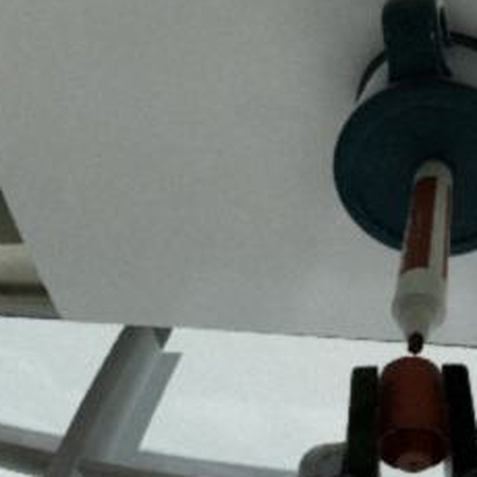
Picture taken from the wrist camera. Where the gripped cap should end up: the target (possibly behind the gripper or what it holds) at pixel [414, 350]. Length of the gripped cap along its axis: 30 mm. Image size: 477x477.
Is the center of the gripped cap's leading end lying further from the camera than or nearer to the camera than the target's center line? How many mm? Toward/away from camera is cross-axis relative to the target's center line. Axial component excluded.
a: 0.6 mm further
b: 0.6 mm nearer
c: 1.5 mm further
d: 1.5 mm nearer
c

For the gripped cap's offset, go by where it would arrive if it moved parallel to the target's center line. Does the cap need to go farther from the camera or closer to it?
Closer to the camera, by 1.5 mm.

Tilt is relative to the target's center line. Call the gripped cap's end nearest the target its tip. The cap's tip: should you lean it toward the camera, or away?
toward

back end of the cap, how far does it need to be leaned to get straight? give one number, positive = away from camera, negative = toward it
+5°

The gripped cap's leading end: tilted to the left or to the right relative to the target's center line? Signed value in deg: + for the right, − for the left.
-6

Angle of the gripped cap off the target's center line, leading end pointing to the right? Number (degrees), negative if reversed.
-6
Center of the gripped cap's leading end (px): [410, 378]
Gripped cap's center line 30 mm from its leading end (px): [413, 462]
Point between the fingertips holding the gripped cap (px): [410, 387]
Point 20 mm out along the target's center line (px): [408, 403]
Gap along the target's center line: 9.8 mm
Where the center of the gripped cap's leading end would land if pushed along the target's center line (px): [413, 354]
